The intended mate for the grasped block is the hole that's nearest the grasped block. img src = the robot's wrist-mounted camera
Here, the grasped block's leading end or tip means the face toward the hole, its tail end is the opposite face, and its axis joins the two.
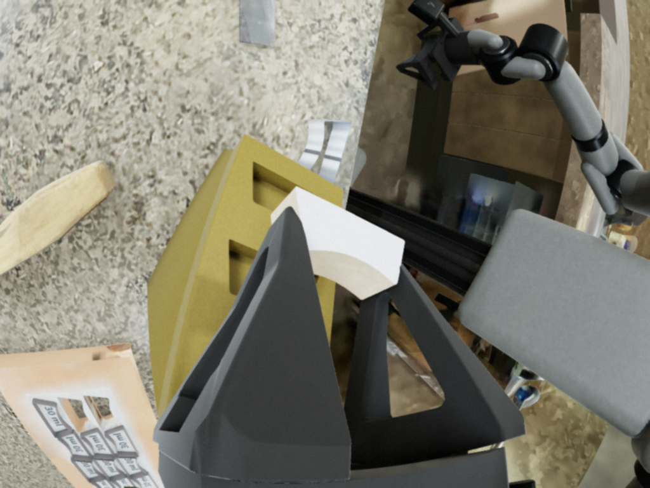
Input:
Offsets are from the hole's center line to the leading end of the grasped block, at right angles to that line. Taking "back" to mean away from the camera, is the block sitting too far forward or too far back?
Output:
too far forward
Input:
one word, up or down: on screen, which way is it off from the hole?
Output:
down
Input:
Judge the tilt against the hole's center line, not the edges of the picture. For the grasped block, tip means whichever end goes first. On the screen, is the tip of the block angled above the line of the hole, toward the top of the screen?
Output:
No
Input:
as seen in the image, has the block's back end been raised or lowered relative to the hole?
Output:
it's been raised.
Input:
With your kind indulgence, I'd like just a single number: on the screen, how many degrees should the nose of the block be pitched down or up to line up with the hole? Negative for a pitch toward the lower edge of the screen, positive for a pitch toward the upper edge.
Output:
+5°
